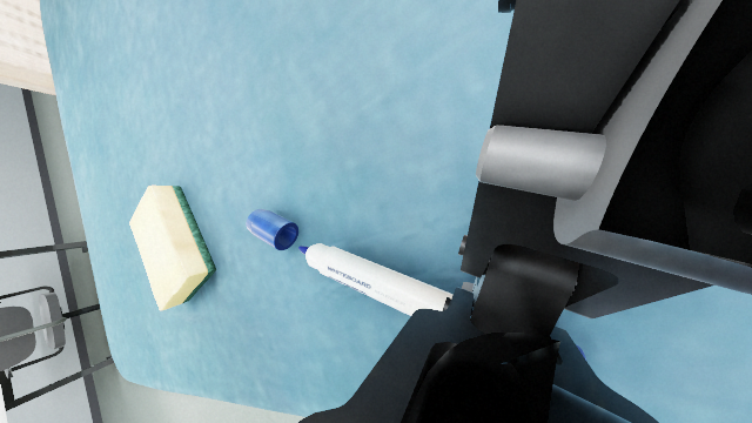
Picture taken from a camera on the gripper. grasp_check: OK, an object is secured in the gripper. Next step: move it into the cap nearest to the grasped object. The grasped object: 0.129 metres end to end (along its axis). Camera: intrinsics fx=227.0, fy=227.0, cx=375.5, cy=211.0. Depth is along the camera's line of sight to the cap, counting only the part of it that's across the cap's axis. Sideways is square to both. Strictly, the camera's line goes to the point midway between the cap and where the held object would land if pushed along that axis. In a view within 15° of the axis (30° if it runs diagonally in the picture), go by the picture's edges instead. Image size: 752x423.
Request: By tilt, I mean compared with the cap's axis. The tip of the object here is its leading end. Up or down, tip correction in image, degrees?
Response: Up 5°
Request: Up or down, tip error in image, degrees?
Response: Down 5°
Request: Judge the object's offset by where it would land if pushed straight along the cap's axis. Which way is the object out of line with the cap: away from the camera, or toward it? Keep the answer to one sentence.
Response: It is out of line toward the camera.
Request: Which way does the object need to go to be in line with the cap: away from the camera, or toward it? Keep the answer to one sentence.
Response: It needs to go away from the camera.
